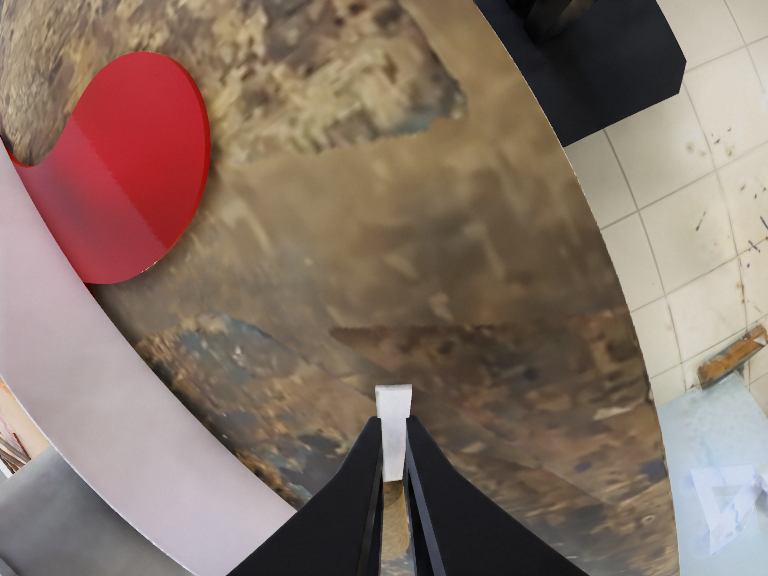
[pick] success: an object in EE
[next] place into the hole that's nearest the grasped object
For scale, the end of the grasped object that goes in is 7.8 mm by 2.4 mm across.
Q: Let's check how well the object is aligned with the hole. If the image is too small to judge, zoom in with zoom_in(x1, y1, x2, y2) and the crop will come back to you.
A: zoom_in(350, 410, 450, 510)
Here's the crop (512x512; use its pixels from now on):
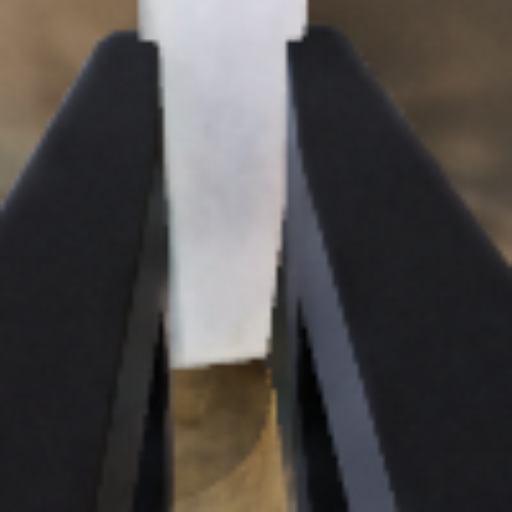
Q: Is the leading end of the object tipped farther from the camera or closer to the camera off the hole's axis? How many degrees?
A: Farther, 1.3°
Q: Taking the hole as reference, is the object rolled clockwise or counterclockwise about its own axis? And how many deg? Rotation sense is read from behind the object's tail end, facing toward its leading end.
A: Counterclockwise, 11.3°
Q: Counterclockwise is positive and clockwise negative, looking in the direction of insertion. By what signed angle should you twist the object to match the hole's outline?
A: -11.3°
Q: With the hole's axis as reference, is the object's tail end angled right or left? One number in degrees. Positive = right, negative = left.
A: 4.9
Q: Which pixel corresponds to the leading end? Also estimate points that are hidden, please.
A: [218, 354]
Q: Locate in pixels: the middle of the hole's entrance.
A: [136, 402]
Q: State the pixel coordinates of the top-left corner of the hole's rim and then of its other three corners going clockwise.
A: [76, 376], [208, 391], [198, 429], [64, 413]
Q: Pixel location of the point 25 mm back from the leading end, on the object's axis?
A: [220, 67]
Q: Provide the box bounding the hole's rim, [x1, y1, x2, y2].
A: [64, 376, 208, 429]
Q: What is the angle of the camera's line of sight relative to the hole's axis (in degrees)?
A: 38.2°
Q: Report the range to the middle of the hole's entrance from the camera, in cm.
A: 13.1 cm
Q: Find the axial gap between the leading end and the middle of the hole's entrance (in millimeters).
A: 3.9 mm
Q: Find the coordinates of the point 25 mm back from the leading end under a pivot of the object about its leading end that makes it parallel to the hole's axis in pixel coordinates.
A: [178, 65]
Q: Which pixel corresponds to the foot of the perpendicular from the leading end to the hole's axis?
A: [129, 365]
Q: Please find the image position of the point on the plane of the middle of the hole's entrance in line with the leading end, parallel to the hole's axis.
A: [223, 391]
